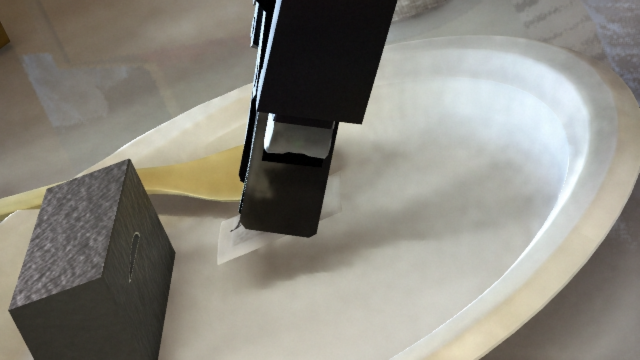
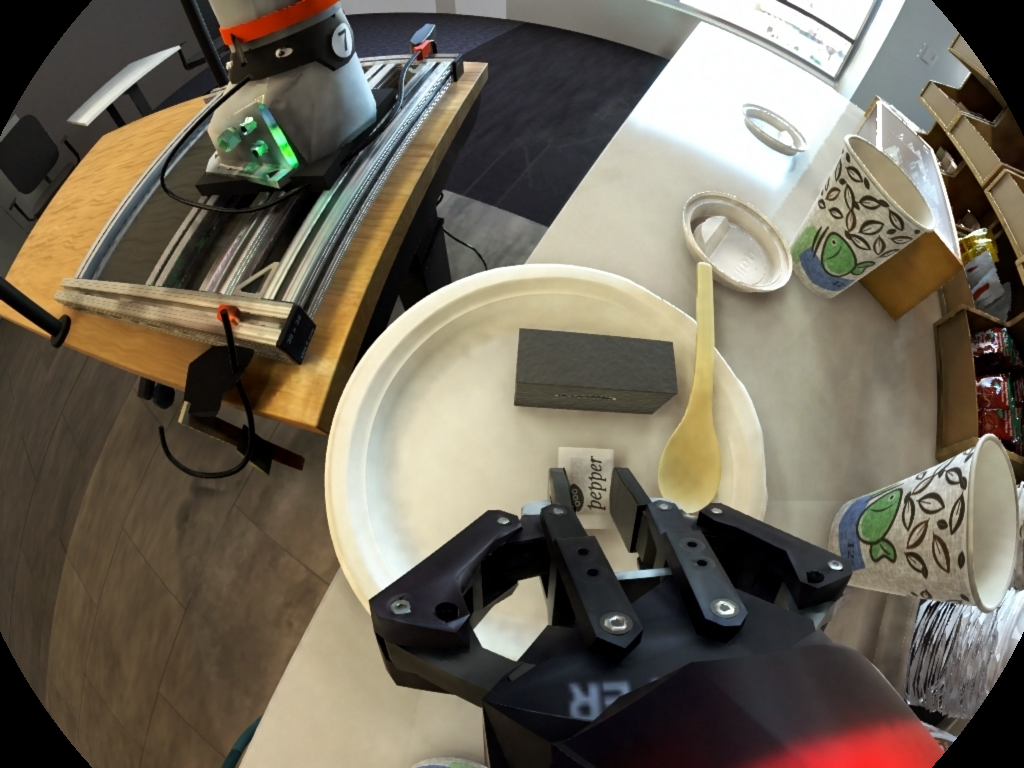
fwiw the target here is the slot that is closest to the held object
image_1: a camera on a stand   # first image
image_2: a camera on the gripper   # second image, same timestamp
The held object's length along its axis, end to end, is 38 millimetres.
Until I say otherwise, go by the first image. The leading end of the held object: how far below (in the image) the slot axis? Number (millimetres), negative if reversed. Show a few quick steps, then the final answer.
Leading end at (219, 241), slot at (132, 253)
Gap along the axis ≈ 23.6 mm
Pushed straight in, it lands at (142, 269)
Its miss has a component of 17.7 px down in the image
Scale that way ≈ 3.55 px/mm
Offset = 17.7 / 3.55 = 5.0 mm
=> 5.0
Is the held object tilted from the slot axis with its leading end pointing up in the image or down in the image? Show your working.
Leading end at (219, 241)
30 mm back along its center line: (315, 199)
If it were straight, that would be at (318, 206)
The difference has a component of 7.1 px up in the image
At about 3.6 px/mm, that's 7.1 / 3.6 = 2.0 mm
Its tail end leans asin(2.0 / 30) = 4° that way, so its leading end points down in the image
=> down
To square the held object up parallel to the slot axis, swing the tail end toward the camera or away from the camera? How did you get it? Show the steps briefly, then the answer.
Leading end at (219, 241)
30 mm back along its center line: (315, 199)
If it were straight, that would be at (318, 206)
The difference has a component of 0.5 px toward the camera
At about 0.61 px/mm, that's 0.5 / 0.61 = 0.8 mm
Its tail end leans asin(0.8 / 30) = 2° that way, so its leading end points away from the camera
=> away
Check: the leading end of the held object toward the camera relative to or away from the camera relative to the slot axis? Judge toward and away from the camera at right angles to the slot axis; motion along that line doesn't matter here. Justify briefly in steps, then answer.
The first image: leading end at (219, 241), slot at (132, 253)
The second image: leading end at (586, 448), slot at (586, 396)
Let g be the gap along the axis, d the offset away from the first image's camera, and s the offset downward in the first image
s ≈ 5.0 mm
In the first image it looks 23.8 mm out along the axis: 0.97 g + 0.26 d = 23.8
In the second image it looks 0.4 mm across the axis (right is positive): 0.82 d - 0.57 s = 0.4
Solving: g = 23.5 mm, d = 4.0 mm
=> away
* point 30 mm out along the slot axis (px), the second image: (585, 459)
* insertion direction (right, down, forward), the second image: [0.07, -0.93, 0.35]
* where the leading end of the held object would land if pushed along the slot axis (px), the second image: (587, 400)
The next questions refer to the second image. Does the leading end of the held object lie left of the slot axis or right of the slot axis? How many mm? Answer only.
right, 0.4 mm
